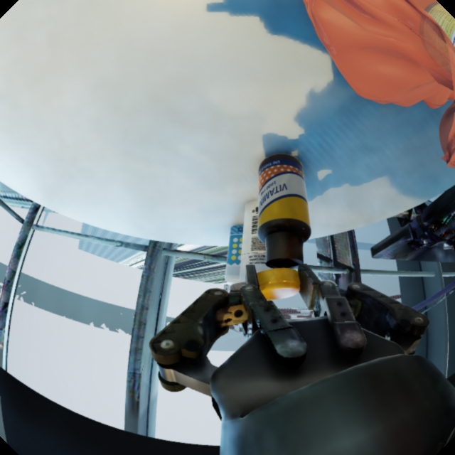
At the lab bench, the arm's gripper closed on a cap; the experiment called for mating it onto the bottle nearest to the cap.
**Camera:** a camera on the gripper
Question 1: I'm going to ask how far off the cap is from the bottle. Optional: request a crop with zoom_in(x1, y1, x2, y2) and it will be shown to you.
zoom_in(220, 240, 330, 350)
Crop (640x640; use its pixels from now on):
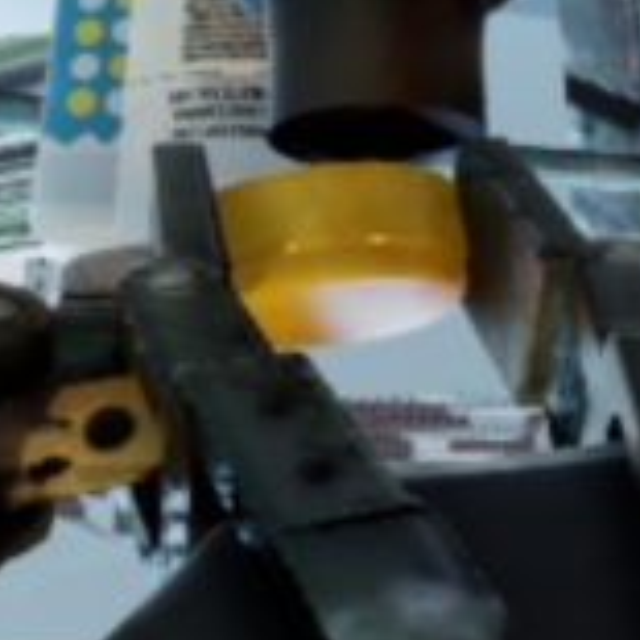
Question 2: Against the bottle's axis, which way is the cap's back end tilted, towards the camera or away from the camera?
Towards
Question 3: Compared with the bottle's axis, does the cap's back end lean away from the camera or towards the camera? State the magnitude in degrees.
Towards, 5°
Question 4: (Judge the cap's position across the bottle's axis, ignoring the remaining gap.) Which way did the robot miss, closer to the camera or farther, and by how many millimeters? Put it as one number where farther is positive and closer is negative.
+5 mm
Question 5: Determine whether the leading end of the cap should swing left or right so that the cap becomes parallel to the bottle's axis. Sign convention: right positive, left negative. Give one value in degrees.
8
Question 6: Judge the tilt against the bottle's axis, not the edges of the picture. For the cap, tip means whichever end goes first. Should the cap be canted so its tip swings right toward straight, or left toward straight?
Right
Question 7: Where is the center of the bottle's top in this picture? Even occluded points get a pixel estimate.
(376, 140)
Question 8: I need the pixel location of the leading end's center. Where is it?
(321, 214)
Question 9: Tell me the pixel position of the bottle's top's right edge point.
(487, 139)
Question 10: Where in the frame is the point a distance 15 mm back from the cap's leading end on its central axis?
(331, 315)
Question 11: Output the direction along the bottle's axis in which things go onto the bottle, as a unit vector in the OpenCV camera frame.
[0.10, -0.89, 0.44]
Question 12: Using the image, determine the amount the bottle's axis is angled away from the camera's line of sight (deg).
73°
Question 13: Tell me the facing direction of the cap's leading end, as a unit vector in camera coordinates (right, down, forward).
[-0.01, -0.84, 0.54]
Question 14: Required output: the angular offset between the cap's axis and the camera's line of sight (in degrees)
71°
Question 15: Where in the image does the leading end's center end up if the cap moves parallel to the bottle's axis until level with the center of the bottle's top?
(322, 150)
